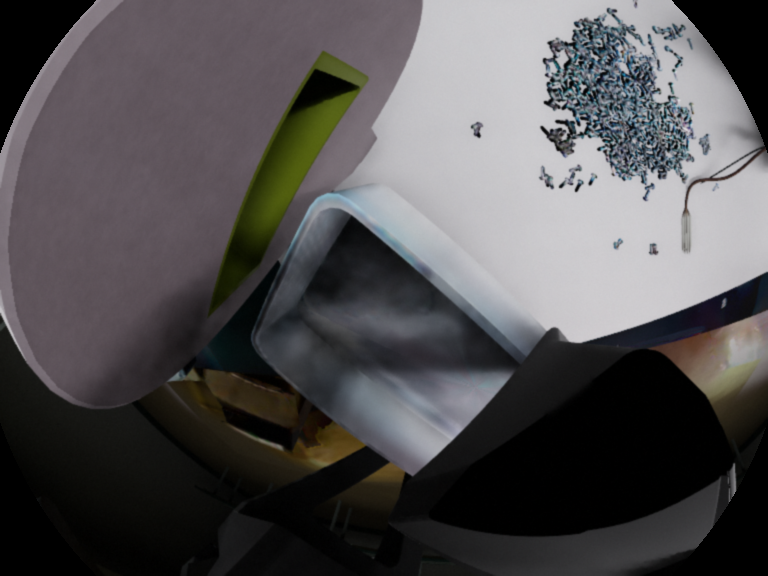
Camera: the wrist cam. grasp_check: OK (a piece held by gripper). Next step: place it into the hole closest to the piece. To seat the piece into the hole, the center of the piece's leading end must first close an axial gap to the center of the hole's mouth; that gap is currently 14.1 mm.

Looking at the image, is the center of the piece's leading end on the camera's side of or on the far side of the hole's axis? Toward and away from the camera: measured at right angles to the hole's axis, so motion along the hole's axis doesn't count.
Far side
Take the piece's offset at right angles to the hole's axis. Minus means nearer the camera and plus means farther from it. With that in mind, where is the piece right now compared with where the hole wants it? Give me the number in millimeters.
+17 mm
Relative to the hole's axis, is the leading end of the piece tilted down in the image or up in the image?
Up
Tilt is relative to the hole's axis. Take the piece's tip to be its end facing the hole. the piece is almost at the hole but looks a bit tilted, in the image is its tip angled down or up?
its tip is angled up.
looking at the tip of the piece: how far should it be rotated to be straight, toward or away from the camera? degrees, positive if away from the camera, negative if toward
-10°
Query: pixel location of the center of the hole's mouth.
(272, 200)
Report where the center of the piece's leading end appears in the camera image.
(299, 266)
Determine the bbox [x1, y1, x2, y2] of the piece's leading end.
[249, 180, 368, 340]
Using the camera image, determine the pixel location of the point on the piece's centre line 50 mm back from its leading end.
(424, 372)
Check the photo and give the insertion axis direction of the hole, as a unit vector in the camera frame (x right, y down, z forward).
[-0.79, -0.58, -0.19]
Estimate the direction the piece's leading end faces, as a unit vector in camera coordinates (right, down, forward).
[-0.76, -0.65, 0.00]
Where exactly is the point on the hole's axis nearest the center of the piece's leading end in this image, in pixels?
(316, 232)
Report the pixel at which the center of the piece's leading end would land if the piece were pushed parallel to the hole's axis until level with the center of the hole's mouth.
(264, 239)
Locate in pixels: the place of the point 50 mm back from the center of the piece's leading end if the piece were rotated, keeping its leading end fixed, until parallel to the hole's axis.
(425, 354)
